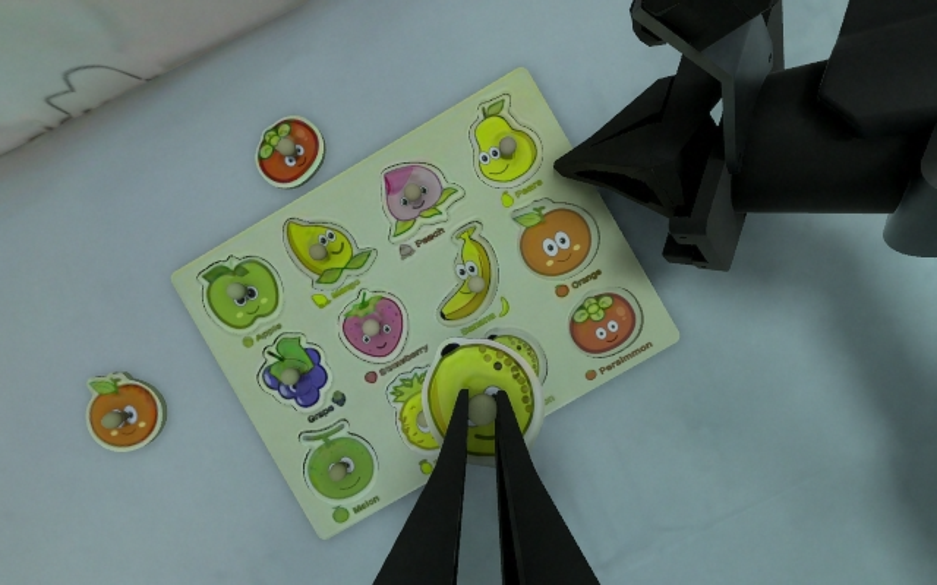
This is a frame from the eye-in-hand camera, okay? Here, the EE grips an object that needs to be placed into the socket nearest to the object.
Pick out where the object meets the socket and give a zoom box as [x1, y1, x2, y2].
[400, 260, 650, 510]
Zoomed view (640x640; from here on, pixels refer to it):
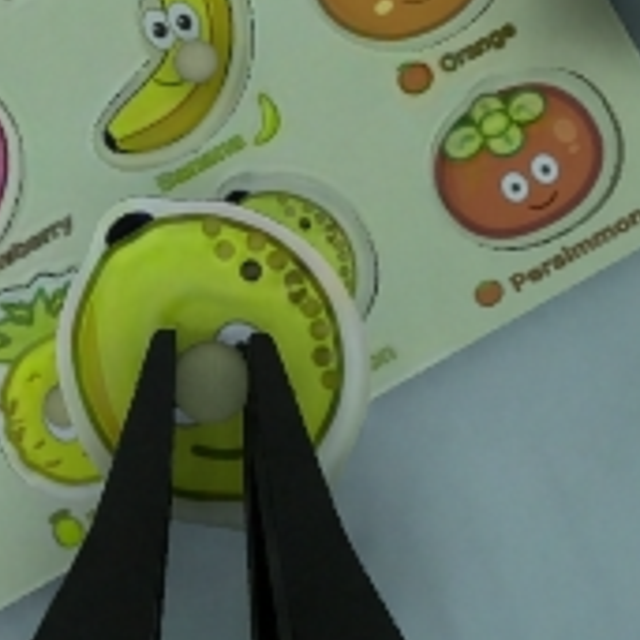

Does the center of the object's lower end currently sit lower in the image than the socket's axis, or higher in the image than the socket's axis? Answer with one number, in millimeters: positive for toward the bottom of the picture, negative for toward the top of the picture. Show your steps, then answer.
Leading end at x=210, y=357, socket at x=284, y=270
Gap along the axis ≈ 91.9 mm
Pushed straight in, it lands at x=203, y=241
Its miss has a component of 28.3 px toward the top of the picture
Scale that way ≈ 3.59 px/mm
Offset = 28.3 / 3.59 = 7.9 mm
=> -7.9

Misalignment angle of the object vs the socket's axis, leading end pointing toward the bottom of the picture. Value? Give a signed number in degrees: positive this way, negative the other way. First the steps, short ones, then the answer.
Leading end at x=210, y=357
10 mm back along its center line: x=212, y=375
If it were straight, that would be at x=212, y=380
The difference has a component of 4.9 px toward the top of the picture
At about 6.56 px/mm, that's 4.9 / 6.56 = 0.7 mm
Its tail end leans asin(0.7 / 10) = 4° that way, so its leading end points toward the bottom of the picture
=> +4

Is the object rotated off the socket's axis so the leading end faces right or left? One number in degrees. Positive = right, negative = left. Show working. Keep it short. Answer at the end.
Leading end at x=210, y=357
10 mm back along its center line: x=212, y=375
If it were straight, that would be at x=212, y=380
The difference has a component of 0.2 px right
At about 6.59 px/mm, that's 0.2 / 6.59 = 0.0 mm
Its tail end leans asin(0.0 / 10) = 0° that way
=> 0

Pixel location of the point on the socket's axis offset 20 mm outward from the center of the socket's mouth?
x=293, y=289

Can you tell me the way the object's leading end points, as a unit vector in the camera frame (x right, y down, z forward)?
[0.02, 0.07, 1.00]

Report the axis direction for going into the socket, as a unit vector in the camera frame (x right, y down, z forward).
[0.02, -0.01, 1.00]

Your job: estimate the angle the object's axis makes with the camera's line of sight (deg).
15 degrees
